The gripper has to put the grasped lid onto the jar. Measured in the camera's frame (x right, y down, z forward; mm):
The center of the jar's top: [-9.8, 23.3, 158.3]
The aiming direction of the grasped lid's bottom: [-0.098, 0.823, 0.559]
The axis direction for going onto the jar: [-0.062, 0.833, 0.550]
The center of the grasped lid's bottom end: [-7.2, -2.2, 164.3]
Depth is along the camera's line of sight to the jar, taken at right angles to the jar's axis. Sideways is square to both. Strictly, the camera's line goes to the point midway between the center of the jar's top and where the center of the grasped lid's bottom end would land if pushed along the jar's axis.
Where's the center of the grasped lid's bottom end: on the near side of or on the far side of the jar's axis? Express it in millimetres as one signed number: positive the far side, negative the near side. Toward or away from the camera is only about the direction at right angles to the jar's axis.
18.9
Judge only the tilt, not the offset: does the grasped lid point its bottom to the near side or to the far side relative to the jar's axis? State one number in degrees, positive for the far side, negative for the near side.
1
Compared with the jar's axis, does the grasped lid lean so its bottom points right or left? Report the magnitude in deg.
left, 2 deg
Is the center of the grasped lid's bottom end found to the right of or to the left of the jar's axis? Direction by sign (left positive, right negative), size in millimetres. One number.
-1.9
